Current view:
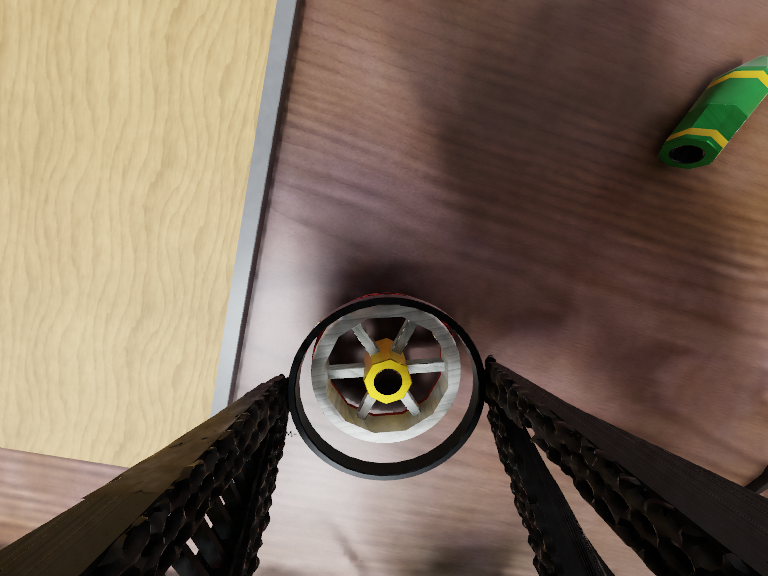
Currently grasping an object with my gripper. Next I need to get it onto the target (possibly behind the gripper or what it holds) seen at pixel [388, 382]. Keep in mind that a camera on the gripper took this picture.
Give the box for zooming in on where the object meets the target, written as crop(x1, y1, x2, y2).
crop(220, 230, 530, 540)
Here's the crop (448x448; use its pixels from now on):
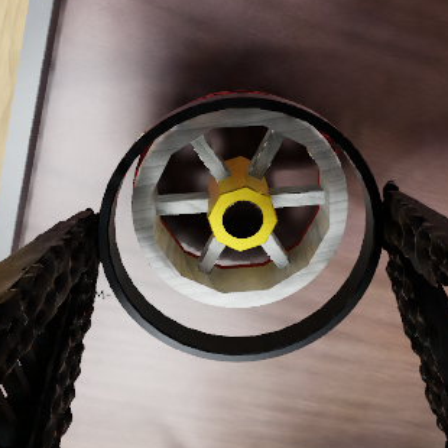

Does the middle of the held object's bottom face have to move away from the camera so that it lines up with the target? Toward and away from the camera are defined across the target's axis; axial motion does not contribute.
yes
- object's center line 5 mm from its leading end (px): [242, 236]
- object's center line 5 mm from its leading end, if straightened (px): [243, 236]
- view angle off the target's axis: 30 deg
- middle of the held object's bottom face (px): [241, 225]
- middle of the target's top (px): [243, 220]
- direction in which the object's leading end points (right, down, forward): [-0.04, -0.16, 0.99]
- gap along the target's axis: 7 mm

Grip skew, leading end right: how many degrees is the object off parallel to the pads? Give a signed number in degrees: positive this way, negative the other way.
0
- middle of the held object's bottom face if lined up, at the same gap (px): [245, 234]
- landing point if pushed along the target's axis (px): [240, 212]

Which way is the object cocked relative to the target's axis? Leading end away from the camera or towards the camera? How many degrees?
away, 1 deg
